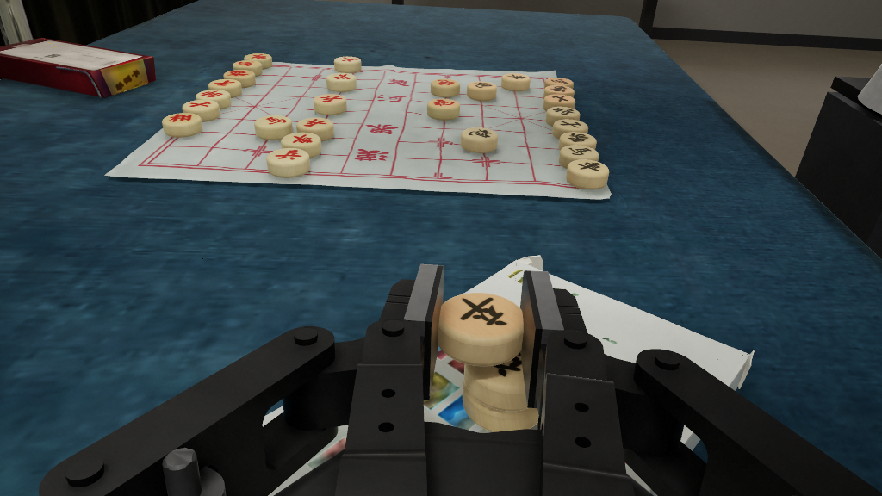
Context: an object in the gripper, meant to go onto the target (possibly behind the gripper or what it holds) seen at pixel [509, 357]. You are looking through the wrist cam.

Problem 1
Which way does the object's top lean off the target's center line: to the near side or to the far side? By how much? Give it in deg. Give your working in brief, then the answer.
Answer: Bottom at (479, 341)
10 mm back along its center line: (481, 312)
If it were straight, that would be at (482, 314)
The difference has a component of 1.8 px to the far side
At about 2.18 px/mm, that's 1.8 / 2.18 = 0.8 mm
Its top leans asin(0.8 / 10) = 5° that way, so its bottom points to the near side
So: Far side, 5°
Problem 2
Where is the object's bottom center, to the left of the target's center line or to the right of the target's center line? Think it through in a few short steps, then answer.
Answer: Bottom at (479, 341), target at (509, 357)
Gap along the axis ≈ 4.8 mm
Pushed straight on, it lands at (478, 354)
Its miss has a component of 30.7 px left
Scale that way ≈ 3.42 px/mm
Offset = 30.7 / 3.42 = 9.0 mm
So: Left
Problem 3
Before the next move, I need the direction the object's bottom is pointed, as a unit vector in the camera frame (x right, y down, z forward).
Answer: [-0.03, 0.89, 0.45]
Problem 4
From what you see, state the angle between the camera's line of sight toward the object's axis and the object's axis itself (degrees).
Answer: 55°
